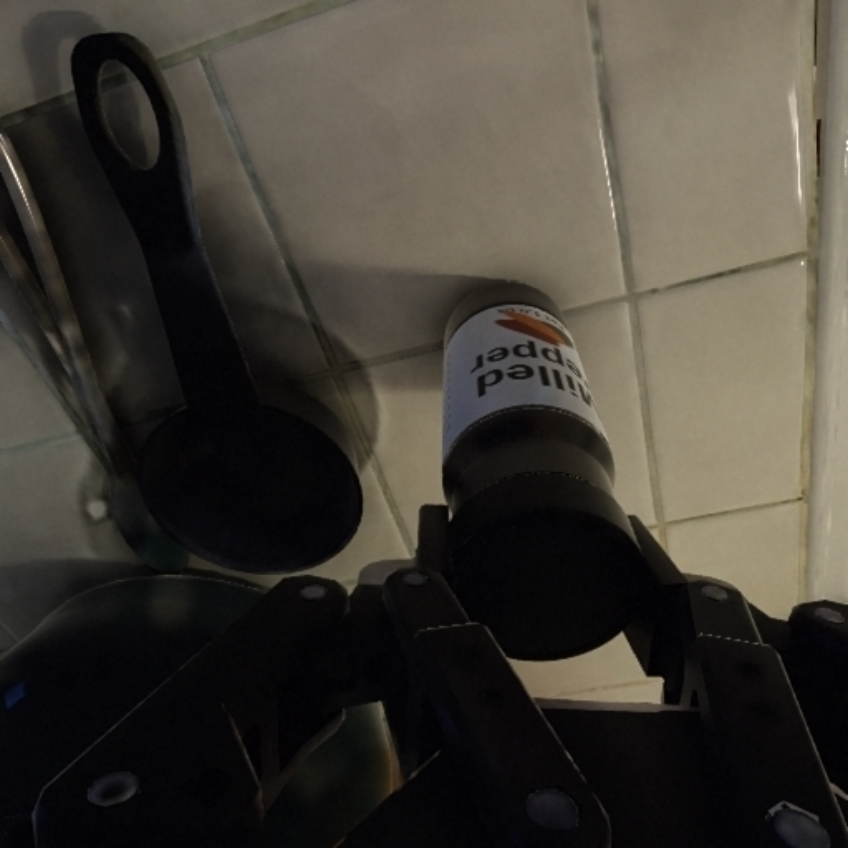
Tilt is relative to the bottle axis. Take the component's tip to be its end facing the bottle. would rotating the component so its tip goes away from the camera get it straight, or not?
no
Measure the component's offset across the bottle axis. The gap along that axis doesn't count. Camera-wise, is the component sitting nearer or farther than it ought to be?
farther
